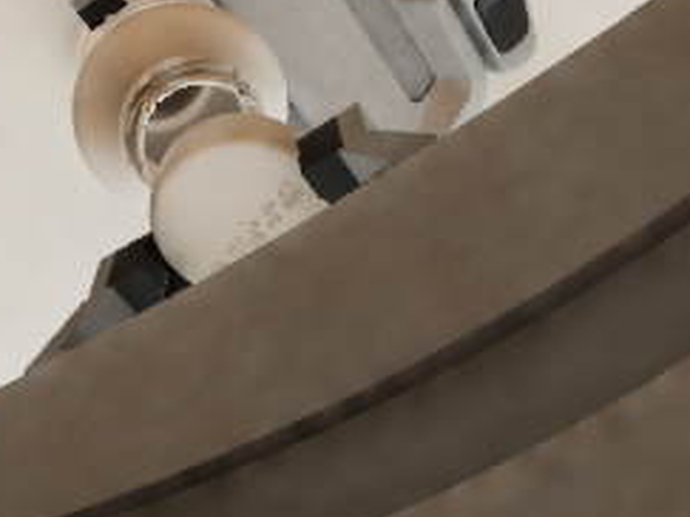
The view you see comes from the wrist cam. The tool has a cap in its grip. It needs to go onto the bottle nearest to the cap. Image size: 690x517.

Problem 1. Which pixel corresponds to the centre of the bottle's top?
[202, 142]
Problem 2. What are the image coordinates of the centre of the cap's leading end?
[243, 194]
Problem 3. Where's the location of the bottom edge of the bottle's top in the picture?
[202, 204]
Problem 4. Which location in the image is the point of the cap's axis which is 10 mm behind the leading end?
[240, 215]
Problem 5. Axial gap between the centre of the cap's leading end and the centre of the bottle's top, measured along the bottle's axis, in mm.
Unclear from this far: probably 15 to 35 mm. A closer look would settle it.
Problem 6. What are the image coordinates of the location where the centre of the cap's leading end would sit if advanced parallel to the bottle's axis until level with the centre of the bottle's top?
[219, 160]
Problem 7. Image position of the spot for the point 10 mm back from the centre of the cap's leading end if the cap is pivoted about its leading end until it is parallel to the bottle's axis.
[253, 209]
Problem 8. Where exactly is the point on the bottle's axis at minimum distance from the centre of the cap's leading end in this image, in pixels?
[223, 173]
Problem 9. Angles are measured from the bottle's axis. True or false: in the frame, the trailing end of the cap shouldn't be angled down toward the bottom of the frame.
True
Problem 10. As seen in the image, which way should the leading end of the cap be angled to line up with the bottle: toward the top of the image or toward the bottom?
bottom
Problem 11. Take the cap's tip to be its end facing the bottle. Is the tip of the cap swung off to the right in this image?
Yes.
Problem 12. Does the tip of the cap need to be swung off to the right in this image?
No.
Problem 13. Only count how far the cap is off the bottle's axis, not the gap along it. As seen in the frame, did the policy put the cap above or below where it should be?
Below
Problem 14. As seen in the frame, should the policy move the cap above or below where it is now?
Above
